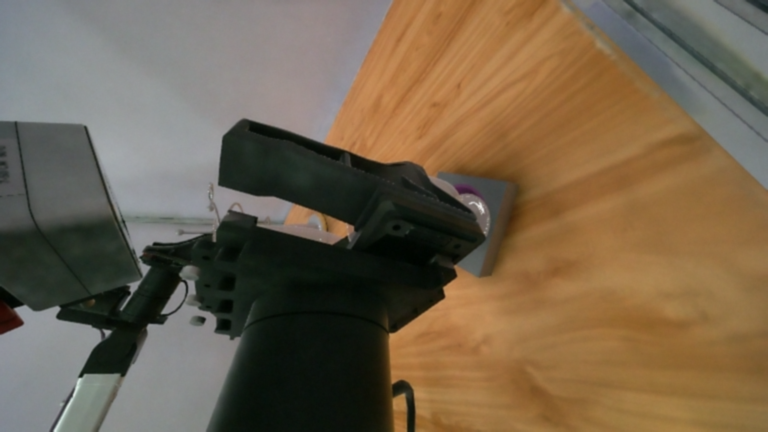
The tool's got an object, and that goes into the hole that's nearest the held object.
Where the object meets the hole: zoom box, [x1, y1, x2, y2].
[390, 130, 540, 280]
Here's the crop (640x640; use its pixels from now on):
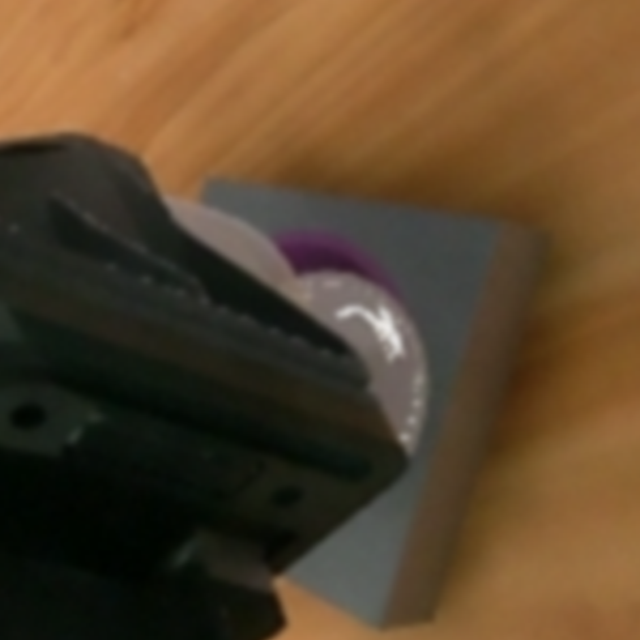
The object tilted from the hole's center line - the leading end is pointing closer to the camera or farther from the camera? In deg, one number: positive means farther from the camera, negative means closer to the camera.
-2
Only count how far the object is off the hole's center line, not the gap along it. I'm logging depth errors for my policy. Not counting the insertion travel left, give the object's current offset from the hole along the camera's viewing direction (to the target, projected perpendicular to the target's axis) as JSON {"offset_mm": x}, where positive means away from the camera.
{"offset_mm": -12.3}
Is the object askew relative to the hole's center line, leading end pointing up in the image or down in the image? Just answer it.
Down
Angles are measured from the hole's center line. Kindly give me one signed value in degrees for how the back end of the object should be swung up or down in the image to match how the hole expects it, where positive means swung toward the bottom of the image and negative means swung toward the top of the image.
+3°
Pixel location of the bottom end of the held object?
(318, 393)
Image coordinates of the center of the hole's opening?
(285, 366)
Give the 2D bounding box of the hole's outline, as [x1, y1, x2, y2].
[192, 243, 400, 490]
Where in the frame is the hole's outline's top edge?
(296, 243)
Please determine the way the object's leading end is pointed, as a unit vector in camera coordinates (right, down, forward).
[0.84, 0.11, 0.54]
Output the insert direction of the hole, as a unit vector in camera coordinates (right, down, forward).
[0.82, 0.06, 0.56]
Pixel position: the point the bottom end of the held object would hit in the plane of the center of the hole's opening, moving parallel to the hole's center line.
(326, 393)
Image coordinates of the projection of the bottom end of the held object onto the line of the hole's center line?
(277, 365)
